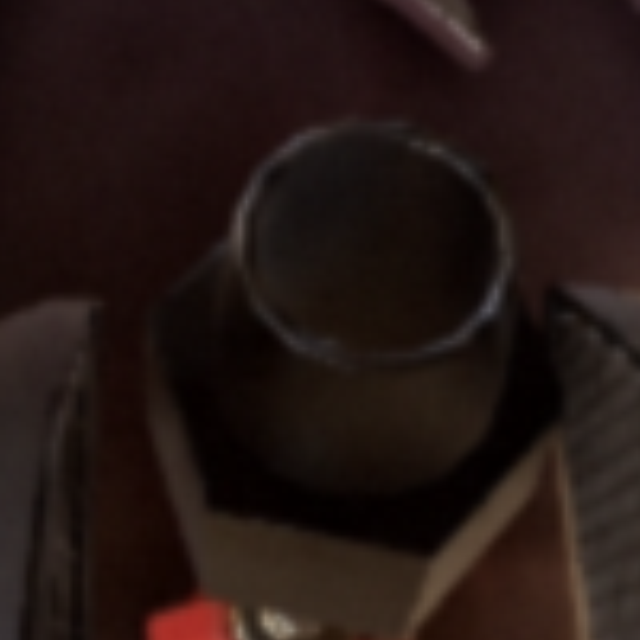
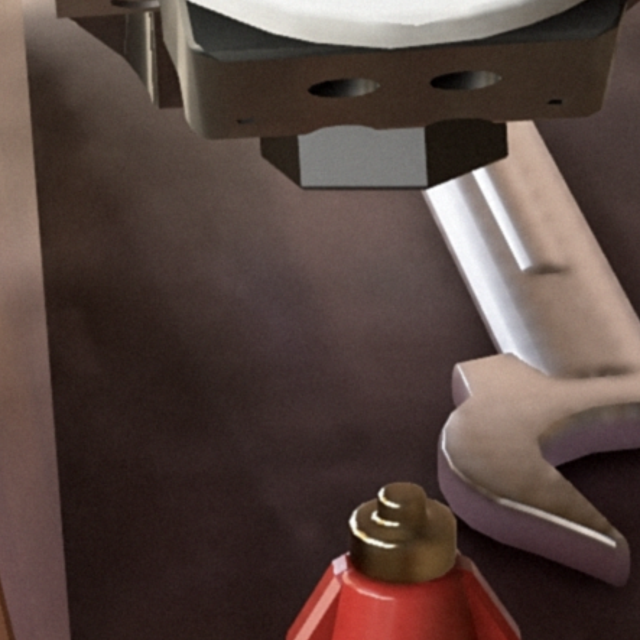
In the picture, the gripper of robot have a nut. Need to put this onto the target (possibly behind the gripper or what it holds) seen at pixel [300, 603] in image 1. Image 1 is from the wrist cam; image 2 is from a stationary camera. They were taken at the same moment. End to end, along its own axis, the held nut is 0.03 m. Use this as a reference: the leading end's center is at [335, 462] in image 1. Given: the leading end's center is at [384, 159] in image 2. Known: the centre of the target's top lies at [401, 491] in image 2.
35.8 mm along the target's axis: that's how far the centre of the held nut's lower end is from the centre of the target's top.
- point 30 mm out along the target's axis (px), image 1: [343, 519]
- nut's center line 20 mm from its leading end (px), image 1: [362, 326]
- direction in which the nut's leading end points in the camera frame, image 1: [-0.04, 0.51, 0.86]
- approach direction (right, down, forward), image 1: [-0.07, 0.40, 0.92]
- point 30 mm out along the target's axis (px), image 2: [397, 221]
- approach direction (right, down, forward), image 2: [0.03, 0.92, 0.40]
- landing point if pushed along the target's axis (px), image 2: [389, 480]
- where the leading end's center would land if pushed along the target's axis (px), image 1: [285, 573]
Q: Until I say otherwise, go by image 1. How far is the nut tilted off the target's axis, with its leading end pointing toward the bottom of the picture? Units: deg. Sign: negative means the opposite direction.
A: 7
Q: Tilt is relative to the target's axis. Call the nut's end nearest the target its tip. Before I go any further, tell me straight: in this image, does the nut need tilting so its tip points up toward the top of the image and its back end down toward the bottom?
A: Yes
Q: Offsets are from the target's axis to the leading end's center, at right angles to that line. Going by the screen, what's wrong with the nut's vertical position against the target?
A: It's high
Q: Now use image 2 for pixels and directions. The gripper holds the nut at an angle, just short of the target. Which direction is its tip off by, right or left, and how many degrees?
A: Right, 2 degrees
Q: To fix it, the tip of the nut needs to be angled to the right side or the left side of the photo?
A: It needs to be angled to the left side.
